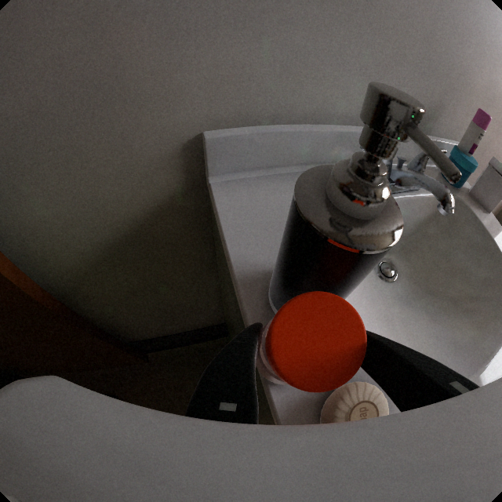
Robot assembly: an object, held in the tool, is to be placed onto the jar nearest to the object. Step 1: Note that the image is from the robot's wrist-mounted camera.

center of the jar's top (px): (298, 343)
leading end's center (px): (312, 343)
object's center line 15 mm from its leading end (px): (319, 341)
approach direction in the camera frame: [-0.05, 0.56, 0.83]
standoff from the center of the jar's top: 25.4 mm
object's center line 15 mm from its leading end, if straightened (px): (320, 337)
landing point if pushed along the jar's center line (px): (301, 351)
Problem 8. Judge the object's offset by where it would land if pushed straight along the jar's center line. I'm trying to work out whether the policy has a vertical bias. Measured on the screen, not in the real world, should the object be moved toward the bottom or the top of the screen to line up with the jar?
Top
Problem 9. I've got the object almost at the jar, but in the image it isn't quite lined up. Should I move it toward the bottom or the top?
top
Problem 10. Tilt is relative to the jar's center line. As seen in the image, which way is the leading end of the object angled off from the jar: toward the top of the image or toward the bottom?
top
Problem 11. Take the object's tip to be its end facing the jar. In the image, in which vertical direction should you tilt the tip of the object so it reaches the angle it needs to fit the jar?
Down
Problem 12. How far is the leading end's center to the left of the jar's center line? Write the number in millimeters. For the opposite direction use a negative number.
-2.0
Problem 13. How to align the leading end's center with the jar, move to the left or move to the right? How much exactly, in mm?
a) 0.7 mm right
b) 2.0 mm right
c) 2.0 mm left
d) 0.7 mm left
c
